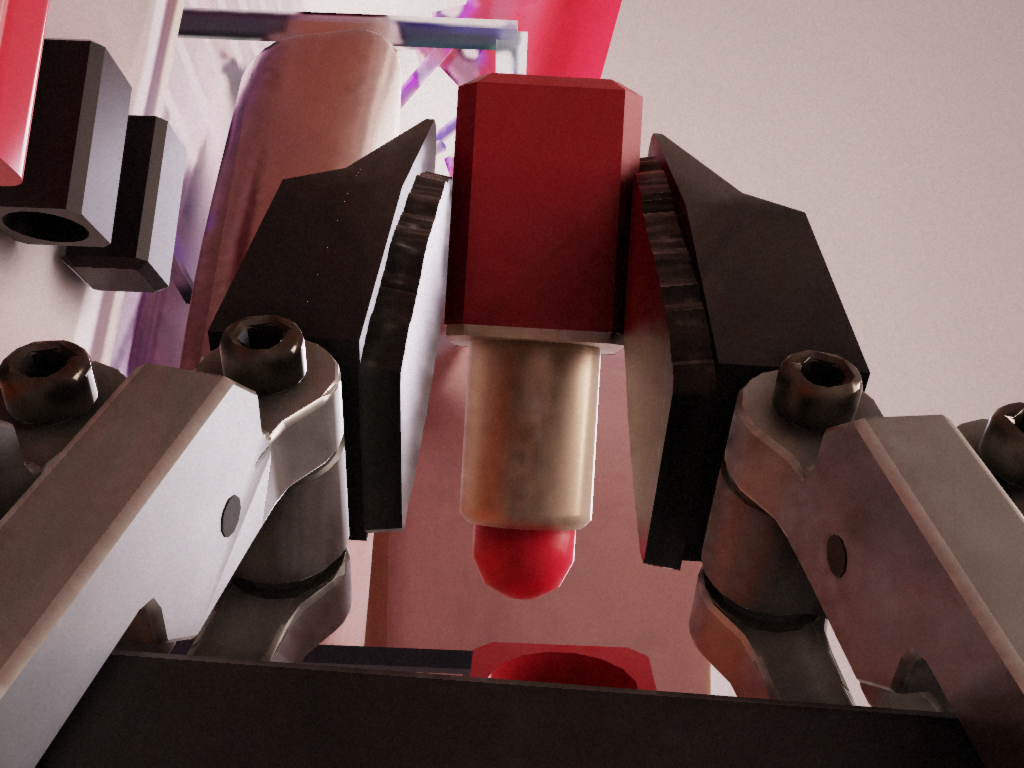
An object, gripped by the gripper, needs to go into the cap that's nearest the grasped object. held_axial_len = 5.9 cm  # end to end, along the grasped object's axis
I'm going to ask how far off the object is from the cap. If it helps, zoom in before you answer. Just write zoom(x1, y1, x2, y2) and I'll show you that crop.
zoom(250, 198, 820, 768)
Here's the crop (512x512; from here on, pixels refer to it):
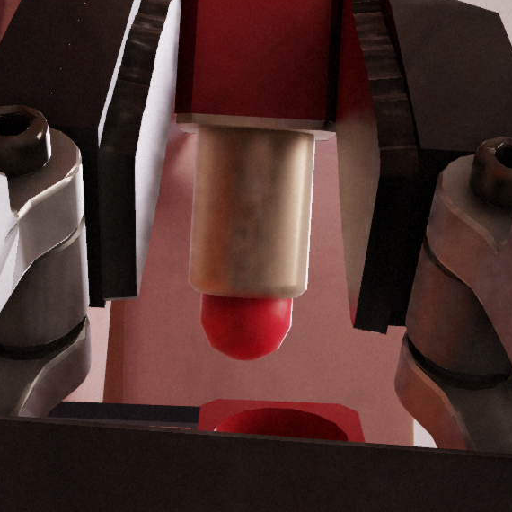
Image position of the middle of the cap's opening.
(281, 438)
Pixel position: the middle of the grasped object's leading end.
(243, 358)
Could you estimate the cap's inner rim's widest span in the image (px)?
135
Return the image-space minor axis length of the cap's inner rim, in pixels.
64
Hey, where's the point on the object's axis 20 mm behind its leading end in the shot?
(252, 204)
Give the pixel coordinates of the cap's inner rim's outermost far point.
(281, 407)
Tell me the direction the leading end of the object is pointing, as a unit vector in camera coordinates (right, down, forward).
[-0.06, 1.00, -0.03]
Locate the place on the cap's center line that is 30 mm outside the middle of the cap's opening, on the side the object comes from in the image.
(293, 200)
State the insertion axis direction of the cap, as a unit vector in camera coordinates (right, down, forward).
[-0.04, 0.98, 0.20]
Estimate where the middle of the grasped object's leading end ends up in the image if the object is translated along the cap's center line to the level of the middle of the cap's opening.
(241, 403)
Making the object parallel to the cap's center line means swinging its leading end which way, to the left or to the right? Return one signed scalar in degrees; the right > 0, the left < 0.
1
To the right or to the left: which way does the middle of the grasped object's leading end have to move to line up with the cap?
Right
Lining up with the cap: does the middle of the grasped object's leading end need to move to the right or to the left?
Right
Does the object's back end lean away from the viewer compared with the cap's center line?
Yes
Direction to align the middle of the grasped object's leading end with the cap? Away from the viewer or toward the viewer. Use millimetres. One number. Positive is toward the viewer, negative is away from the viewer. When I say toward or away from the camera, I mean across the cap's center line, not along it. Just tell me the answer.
8.9
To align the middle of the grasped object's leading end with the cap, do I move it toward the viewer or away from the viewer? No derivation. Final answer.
Toward
